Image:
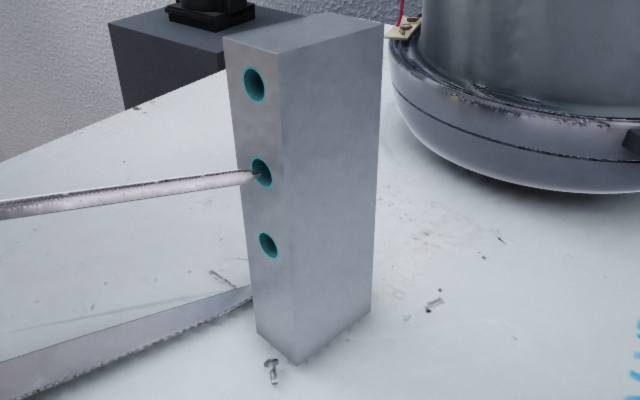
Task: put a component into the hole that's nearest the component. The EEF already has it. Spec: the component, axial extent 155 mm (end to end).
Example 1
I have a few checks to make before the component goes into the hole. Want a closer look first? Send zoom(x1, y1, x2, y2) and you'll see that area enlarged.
zoom(170, 120, 330, 280)
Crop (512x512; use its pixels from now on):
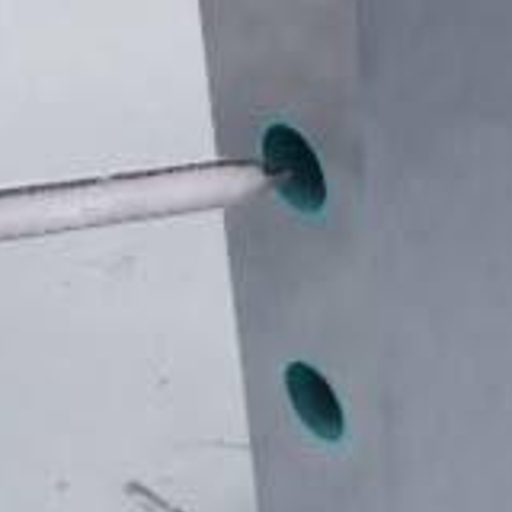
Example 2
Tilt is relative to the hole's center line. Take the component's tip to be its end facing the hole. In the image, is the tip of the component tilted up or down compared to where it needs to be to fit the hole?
down
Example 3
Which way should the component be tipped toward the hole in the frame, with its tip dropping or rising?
rising
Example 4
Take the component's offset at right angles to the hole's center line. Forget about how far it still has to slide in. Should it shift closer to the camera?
No
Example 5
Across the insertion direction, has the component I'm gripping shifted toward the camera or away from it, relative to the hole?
It has shifted toward the camera.
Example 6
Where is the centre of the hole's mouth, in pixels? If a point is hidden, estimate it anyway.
[293, 169]
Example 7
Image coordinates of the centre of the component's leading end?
[287, 173]
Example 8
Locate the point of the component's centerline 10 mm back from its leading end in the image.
[183, 187]
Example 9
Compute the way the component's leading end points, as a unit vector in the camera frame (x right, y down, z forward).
[0.79, -0.14, 0.60]
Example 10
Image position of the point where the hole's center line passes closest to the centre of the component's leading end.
[274, 177]
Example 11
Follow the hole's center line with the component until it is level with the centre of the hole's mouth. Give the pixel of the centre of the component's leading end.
[306, 165]
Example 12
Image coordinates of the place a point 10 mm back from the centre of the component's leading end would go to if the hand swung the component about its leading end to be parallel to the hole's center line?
[191, 216]
